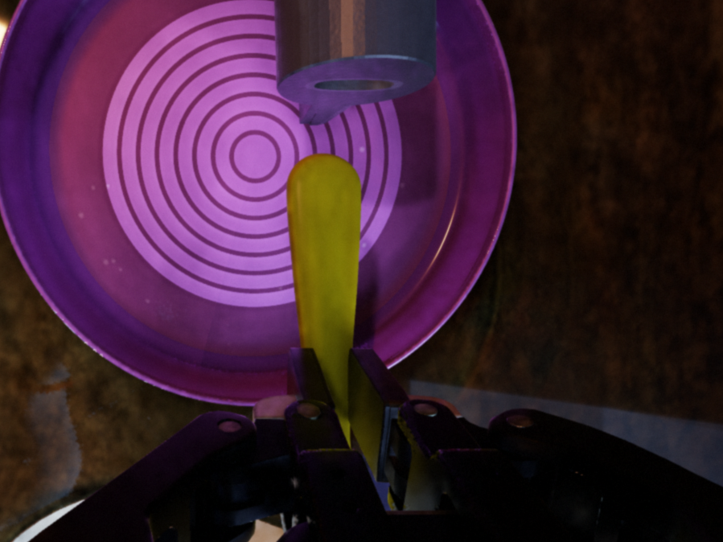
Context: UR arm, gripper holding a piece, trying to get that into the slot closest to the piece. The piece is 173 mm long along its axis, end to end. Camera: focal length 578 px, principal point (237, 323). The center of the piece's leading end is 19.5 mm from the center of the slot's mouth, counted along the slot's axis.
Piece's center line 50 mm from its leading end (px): (324, 317)
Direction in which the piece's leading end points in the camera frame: [-0.01, -1.00, 0.02]
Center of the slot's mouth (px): (354, 85)

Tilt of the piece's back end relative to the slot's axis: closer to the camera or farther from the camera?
Closer

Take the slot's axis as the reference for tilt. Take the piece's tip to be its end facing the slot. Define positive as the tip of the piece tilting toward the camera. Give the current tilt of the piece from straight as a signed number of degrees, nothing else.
-7
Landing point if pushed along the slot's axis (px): (321, 87)
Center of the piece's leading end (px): (323, 153)
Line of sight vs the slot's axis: 74 degrees

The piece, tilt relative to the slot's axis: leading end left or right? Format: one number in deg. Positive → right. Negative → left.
0
